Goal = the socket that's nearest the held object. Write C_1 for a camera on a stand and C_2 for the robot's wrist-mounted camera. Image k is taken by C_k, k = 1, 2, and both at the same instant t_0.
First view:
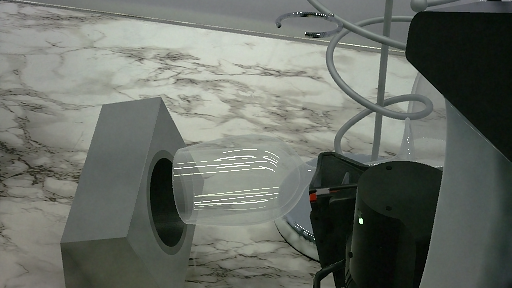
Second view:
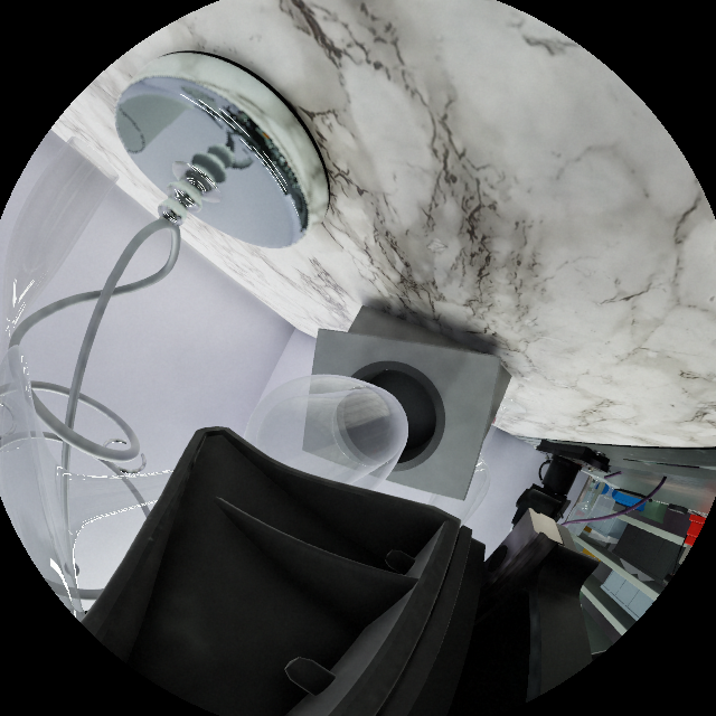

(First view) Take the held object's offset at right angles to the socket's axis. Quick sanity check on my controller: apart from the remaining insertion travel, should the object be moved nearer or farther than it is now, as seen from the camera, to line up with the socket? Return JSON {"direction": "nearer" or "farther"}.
{"direction": "nearer"}

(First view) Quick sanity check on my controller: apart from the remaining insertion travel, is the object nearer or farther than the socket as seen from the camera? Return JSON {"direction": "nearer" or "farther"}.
{"direction": "farther"}

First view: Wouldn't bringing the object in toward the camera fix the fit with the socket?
Yes

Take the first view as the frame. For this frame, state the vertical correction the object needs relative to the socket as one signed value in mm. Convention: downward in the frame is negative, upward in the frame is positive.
-11 mm

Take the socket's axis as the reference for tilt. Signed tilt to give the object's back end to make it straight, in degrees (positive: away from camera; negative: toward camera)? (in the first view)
-5°

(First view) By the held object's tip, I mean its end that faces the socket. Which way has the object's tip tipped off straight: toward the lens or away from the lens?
Toward the lens, by 5°.

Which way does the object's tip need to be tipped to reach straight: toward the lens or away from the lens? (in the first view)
Away from the lens, by 5°.
